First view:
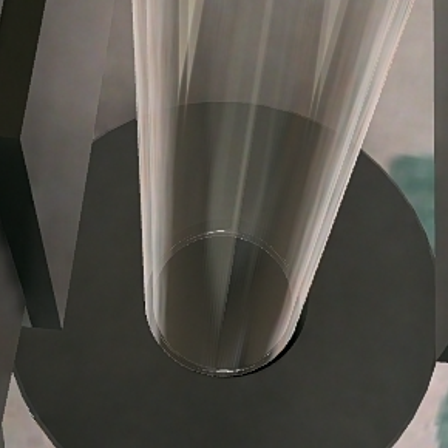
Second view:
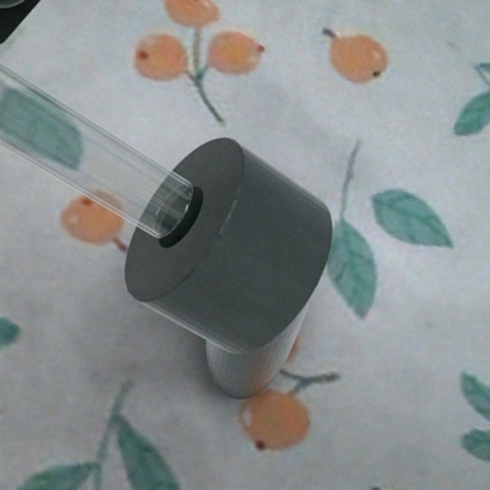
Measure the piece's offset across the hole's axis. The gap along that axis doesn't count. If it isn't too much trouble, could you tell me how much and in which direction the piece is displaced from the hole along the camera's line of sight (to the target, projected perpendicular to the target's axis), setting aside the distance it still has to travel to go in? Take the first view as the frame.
2.1 mm toward the camera
